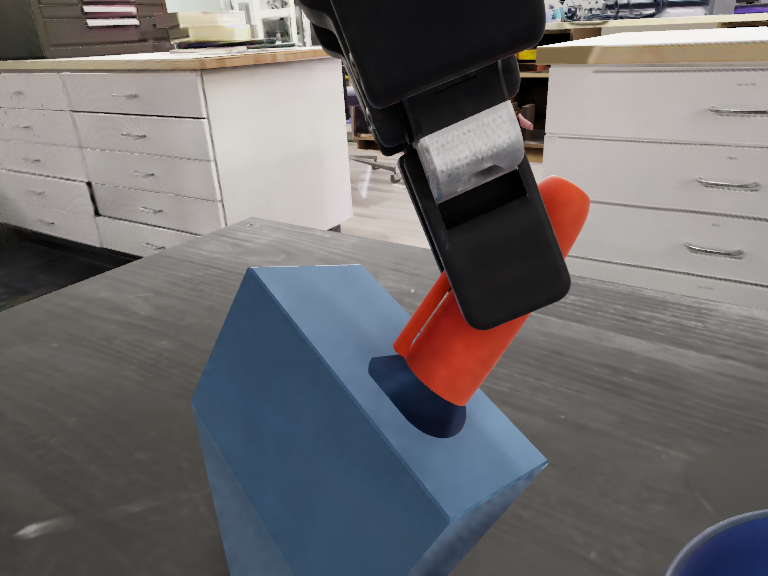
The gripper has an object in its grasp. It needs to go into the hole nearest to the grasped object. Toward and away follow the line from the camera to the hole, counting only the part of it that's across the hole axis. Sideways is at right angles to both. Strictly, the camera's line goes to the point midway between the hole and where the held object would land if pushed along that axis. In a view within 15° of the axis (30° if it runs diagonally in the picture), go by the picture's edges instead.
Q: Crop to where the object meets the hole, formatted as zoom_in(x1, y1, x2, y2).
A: zoom_in(240, 130, 650, 540)
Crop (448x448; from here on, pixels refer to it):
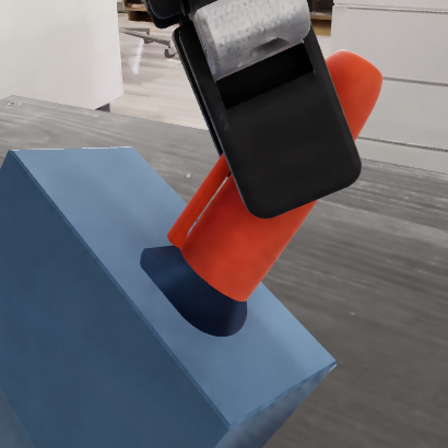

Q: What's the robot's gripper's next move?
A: Swing the object's tail end 19° towards the camera, pivoting on its leading end. Then slide it straight in.
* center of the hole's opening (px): (200, 284)
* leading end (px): (209, 270)
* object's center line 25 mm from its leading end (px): (280, 171)
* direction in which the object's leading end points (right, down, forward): [-0.56, 0.82, 0.14]
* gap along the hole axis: 4 mm
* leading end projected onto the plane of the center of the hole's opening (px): (200, 283)
